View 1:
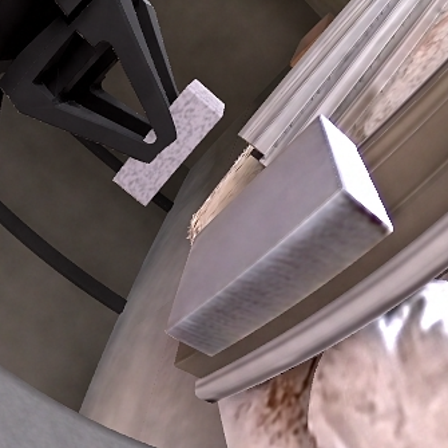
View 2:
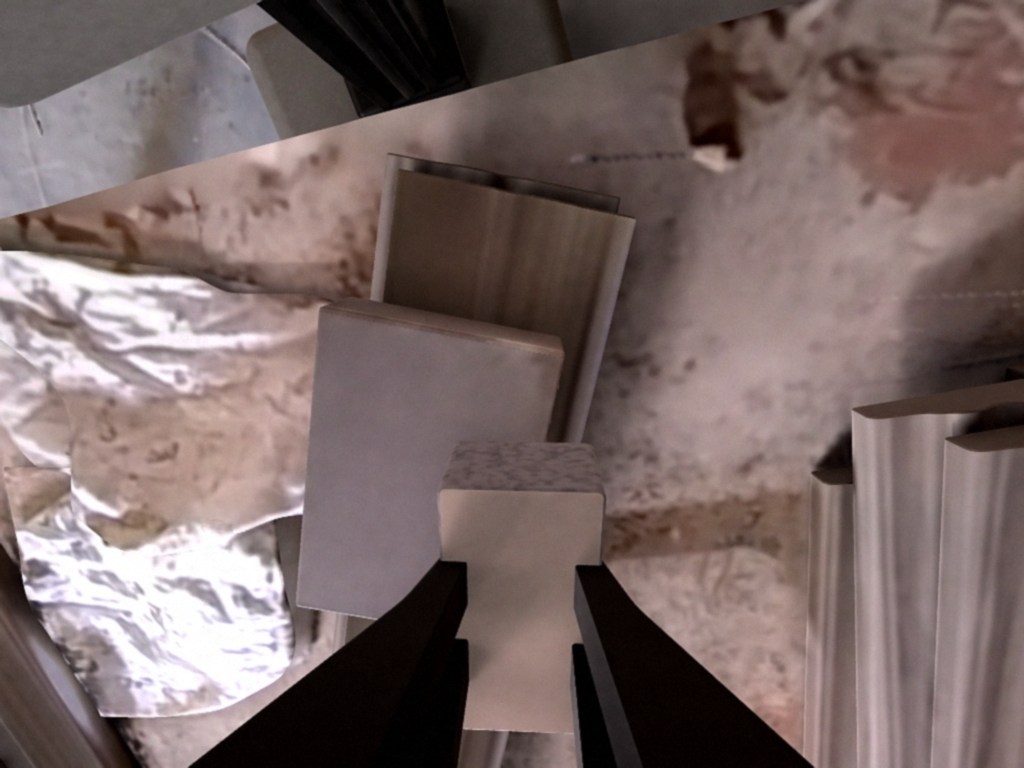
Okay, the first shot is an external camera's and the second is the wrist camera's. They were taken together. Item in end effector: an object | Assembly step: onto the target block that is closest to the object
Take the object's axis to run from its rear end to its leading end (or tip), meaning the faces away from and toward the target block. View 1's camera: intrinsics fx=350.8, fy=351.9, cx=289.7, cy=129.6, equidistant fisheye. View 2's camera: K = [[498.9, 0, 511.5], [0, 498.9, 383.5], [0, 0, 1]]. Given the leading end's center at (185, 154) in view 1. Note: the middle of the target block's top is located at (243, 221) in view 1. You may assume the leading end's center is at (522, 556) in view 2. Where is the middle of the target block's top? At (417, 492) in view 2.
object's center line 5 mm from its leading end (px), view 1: (177, 147)
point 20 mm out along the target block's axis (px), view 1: (205, 193)
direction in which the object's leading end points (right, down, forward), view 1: [0.72, 0.64, 0.27]
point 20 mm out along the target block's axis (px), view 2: (400, 530)
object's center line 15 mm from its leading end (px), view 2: (520, 603)
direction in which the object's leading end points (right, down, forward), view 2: [0.04, -0.30, 0.95]
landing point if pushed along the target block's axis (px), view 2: (524, 486)
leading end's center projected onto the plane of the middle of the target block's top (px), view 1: (238, 195)
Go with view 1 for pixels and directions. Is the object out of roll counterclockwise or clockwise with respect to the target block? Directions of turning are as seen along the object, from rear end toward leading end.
counterclockwise
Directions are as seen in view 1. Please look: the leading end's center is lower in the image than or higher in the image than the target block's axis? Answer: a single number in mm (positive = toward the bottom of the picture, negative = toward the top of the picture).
-8
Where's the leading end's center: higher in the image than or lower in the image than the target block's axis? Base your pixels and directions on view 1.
higher
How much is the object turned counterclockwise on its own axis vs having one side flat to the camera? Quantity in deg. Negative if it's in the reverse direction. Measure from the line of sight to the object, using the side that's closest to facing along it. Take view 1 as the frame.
-19
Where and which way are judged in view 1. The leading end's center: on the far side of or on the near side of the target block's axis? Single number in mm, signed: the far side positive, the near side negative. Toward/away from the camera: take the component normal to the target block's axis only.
31
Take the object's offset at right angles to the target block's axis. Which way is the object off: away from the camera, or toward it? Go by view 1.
away
